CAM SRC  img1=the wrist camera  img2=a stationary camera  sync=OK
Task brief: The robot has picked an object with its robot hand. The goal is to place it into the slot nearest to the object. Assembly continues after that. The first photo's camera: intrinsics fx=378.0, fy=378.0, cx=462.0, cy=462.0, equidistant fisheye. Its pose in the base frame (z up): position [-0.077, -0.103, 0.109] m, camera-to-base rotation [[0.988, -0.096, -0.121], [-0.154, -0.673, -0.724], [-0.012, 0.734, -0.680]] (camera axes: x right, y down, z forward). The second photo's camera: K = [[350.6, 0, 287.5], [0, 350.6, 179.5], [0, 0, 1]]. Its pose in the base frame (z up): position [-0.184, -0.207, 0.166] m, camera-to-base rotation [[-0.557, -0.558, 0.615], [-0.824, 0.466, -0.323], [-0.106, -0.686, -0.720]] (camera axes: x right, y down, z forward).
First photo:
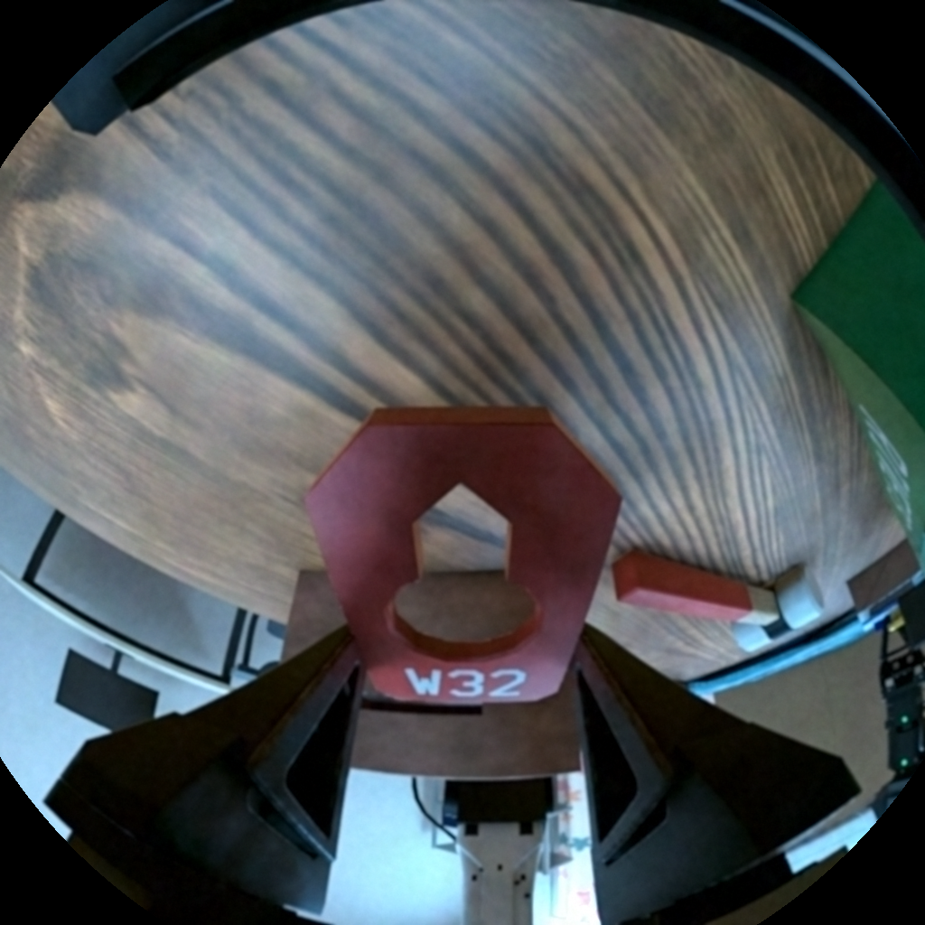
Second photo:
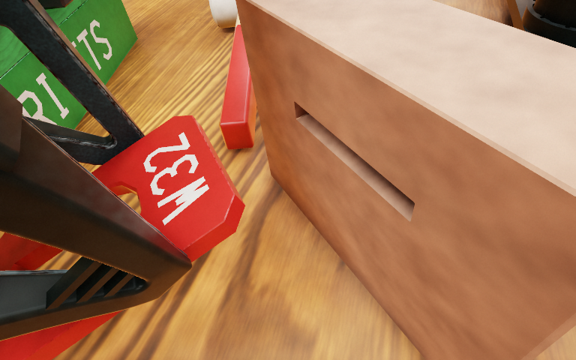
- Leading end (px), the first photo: x=466, y=692
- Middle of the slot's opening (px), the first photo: x=411, y=704
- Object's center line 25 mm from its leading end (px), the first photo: x=465, y=655
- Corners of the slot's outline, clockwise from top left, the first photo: x=347, y=690, x=482, y=696, x=482, y=715, x=345, y=707
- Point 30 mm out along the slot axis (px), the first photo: x=392, y=694
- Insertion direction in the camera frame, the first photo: [0.10, 0.68, 0.73]
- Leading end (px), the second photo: x=216, y=155
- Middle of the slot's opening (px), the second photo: x=343, y=153
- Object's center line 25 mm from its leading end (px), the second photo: x=152, y=199
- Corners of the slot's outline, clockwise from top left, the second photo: x=294, y=100, x=415, y=203, x=410, y=222, x=296, y=119
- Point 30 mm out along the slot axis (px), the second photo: x=257, y=197
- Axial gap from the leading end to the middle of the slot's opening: 33 mm
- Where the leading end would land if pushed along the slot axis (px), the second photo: x=300, y=117
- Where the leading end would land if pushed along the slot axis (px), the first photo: x=473, y=703
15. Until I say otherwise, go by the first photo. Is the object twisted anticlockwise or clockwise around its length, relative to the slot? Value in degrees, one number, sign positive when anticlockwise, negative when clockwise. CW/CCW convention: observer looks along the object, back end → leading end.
0
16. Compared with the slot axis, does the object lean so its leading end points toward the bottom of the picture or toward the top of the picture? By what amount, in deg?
Down, 17 deg
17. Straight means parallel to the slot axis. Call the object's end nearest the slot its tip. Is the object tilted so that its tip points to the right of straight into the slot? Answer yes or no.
no
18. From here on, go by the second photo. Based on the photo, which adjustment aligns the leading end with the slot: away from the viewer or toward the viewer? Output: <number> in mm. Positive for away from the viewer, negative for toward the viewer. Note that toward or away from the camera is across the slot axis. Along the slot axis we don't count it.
-19
